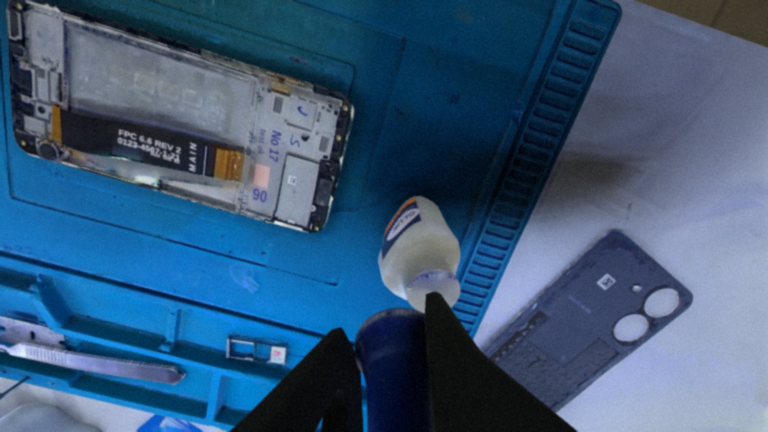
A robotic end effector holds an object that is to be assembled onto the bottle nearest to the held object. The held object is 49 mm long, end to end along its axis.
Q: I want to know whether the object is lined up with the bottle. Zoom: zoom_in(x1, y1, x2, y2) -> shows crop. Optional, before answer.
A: zoom_in(280, 162, 550, 432)
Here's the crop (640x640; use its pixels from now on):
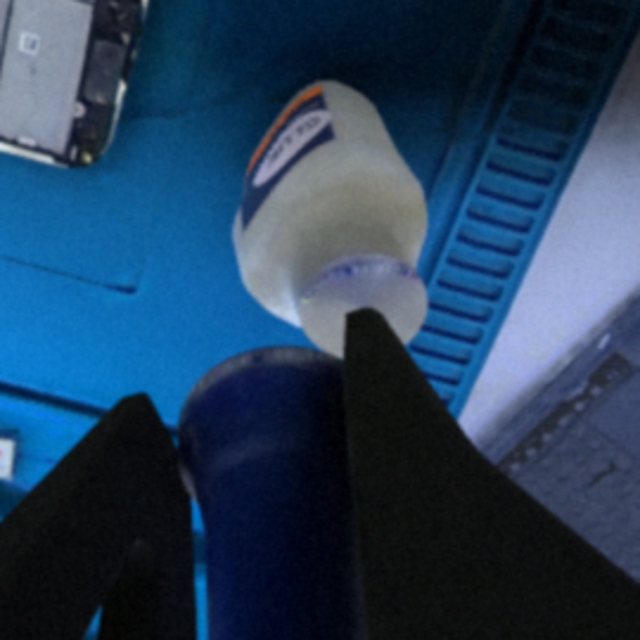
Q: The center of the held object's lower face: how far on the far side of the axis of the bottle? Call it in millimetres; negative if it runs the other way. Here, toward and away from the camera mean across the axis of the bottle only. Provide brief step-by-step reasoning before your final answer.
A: Leading end at (279, 423), bottle at (362, 309)
Gap along the axis ≈ 20.3 mm
Pushed straight on, it lands at (276, 324)
Its miss has a component of 4.9 px away from the camera
Scale that way ≈ 6.34 px/mm
Offset = 4.9 / 6.34 = 0.8 mm
Answer: 0.8
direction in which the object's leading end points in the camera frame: [0.01, -0.29, 0.96]
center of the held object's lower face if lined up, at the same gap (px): (385, 406)
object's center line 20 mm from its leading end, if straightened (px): (284, 578)
